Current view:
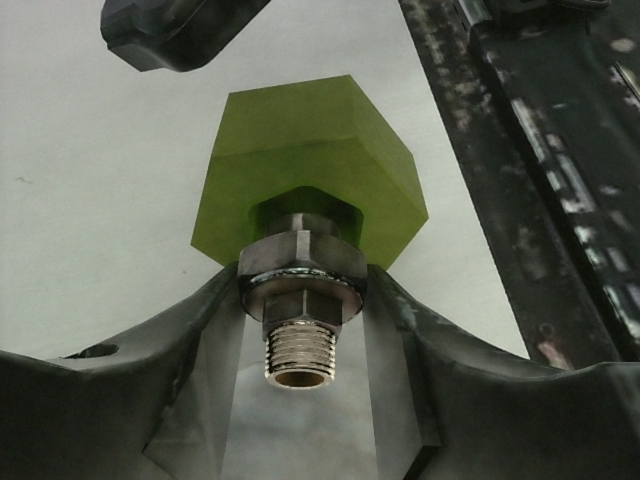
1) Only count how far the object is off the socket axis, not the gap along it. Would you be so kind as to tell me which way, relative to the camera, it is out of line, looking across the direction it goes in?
Toward the camera

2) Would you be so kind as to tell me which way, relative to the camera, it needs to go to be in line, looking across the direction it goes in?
Away from the camera

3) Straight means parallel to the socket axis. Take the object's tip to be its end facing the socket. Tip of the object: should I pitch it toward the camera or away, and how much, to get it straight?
Away, 6°
